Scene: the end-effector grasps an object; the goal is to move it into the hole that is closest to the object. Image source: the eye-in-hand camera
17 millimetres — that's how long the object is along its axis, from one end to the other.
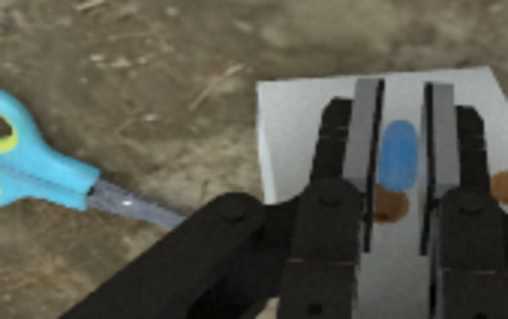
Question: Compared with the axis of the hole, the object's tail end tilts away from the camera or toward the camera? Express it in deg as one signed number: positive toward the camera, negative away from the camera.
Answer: 5
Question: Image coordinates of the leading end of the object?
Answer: (396, 175)
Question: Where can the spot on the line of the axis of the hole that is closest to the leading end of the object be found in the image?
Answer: (384, 179)
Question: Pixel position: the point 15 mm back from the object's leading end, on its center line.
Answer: (400, 135)
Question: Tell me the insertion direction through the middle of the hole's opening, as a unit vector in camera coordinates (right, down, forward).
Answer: [-0.09, 0.79, 0.61]
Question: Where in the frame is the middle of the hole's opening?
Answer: (381, 202)
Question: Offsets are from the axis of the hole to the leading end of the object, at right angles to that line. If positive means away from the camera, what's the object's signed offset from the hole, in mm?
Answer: +2 mm
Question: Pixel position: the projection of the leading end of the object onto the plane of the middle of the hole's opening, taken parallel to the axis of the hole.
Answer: (393, 198)
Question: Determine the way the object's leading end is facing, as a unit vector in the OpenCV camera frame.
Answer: [-0.07, 0.74, 0.67]
